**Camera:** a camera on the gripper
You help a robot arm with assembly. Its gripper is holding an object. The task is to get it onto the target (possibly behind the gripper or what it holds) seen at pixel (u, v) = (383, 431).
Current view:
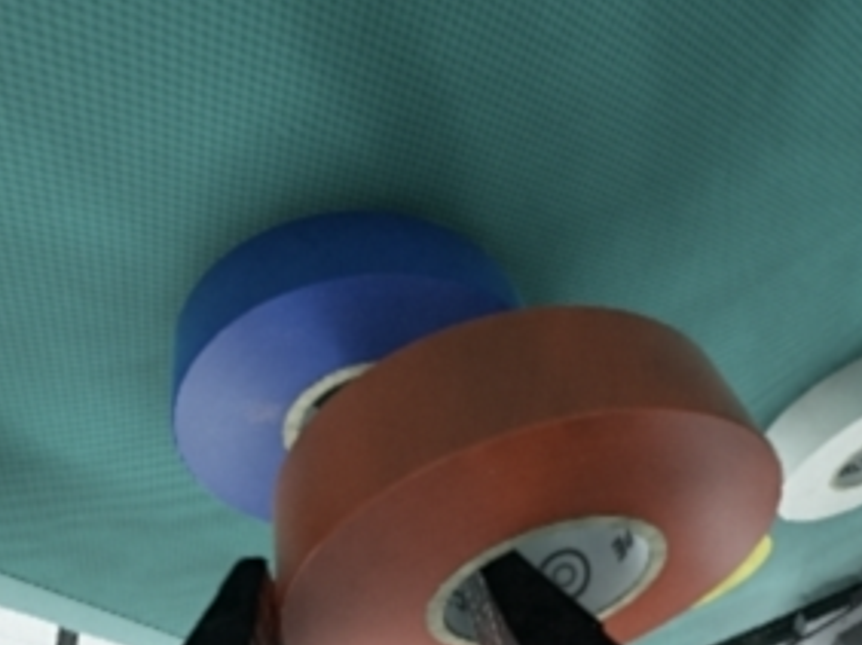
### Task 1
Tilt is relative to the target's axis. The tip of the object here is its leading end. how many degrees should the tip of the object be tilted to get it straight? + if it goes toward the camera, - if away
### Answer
+2.6°
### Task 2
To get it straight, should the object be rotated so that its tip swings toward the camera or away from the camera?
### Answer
Toward the camera
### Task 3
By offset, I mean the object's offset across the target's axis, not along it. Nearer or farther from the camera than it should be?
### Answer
nearer
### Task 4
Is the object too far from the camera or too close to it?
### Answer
Too close to the camera, by 8.5 mm.
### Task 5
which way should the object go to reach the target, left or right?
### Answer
left
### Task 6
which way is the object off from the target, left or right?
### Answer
right
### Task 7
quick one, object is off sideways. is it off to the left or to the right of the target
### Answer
to the right
